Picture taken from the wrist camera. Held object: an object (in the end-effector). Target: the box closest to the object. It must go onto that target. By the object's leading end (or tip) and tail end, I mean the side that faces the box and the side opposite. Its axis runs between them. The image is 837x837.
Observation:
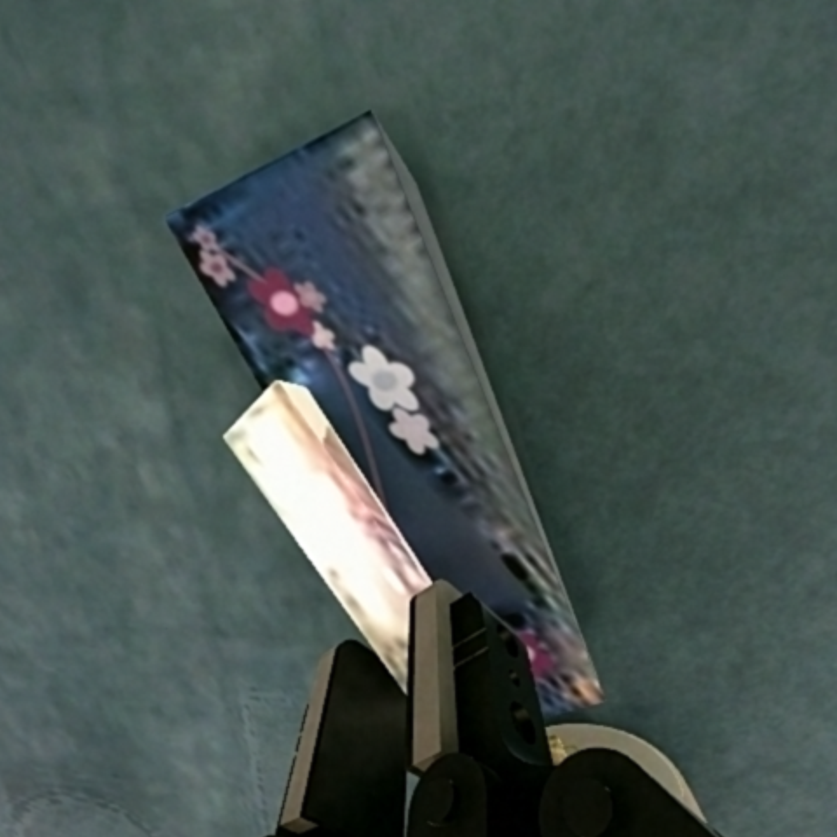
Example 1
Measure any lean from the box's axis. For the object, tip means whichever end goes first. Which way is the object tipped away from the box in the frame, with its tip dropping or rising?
dropping
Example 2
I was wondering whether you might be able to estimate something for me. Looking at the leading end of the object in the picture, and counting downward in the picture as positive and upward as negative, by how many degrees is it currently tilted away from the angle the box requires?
+5°
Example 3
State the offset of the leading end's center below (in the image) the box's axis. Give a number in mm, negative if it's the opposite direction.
+9.7
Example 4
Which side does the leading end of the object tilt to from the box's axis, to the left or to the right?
right
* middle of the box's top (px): [411, 488]
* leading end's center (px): [367, 552]
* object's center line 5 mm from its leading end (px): [357, 557]
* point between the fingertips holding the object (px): [409, 664]
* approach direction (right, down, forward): [0.10, -0.32, 0.94]
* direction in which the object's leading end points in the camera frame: [0.33, -0.22, 0.92]
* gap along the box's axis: 24.8 mm
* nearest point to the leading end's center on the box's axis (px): [395, 512]
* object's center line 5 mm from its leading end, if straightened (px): [362, 559]
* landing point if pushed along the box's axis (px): [387, 521]
